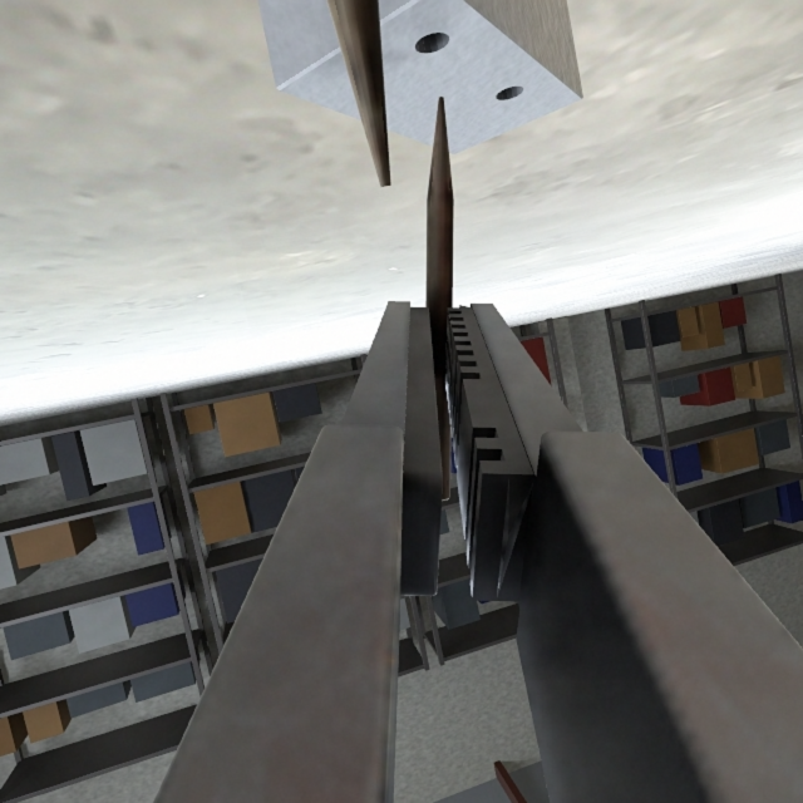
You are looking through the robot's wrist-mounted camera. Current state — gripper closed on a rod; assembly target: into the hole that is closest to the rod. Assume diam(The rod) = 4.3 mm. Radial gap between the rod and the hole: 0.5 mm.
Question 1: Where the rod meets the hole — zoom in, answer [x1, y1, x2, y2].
[250, 0, 600, 350]
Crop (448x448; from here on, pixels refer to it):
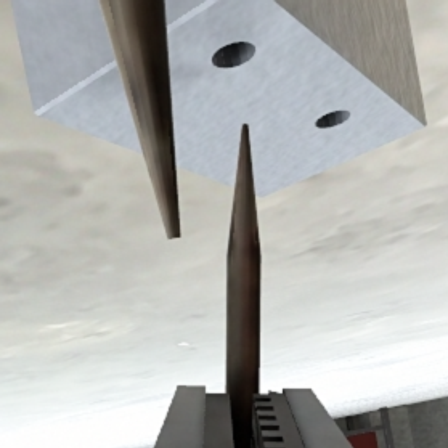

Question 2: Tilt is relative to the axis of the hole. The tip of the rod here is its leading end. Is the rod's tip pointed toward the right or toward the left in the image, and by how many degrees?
Toward the right, 11°

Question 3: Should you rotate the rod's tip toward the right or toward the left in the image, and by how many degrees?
Toward the left, 11°

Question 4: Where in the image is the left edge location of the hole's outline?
(211, 61)

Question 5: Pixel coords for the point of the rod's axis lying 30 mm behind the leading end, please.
(242, 367)

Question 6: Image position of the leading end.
(245, 125)

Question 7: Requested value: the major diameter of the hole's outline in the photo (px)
46 px

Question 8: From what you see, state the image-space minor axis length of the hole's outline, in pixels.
23 px

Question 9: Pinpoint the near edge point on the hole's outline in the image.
(231, 43)

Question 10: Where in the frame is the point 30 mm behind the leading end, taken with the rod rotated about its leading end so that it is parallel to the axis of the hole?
(289, 363)

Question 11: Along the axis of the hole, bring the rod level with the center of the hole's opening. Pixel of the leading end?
(234, 69)

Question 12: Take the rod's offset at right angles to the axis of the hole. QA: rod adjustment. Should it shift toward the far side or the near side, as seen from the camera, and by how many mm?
Near side, 3.4 mm

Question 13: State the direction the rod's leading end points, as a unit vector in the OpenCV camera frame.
[0.01, -1.00, -0.07]

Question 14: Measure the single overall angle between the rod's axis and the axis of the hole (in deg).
12 deg
